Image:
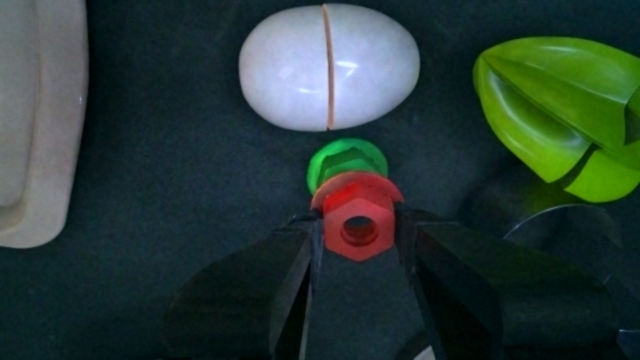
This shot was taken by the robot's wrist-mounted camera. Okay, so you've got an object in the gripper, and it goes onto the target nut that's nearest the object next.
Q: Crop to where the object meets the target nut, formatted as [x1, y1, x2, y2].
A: [270, 120, 400, 250]
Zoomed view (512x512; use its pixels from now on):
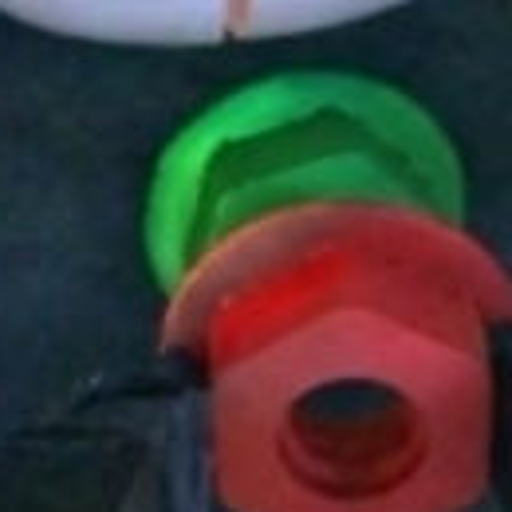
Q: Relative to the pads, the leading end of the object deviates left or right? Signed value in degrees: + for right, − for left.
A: 1
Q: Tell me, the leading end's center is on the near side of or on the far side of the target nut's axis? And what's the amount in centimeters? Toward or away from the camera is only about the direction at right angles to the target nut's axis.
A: far side, 0.2 cm
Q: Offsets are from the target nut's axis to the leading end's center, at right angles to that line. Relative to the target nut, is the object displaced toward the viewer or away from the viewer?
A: Away from the viewer
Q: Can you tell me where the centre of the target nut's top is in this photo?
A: [322, 276]
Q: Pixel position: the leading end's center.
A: [343, 355]
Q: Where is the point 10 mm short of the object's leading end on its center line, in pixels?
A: [349, 419]
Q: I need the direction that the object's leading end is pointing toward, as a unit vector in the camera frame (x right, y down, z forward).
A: [0.02, -0.50, 0.87]
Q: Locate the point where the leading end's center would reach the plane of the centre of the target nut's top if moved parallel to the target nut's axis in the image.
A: [323, 292]
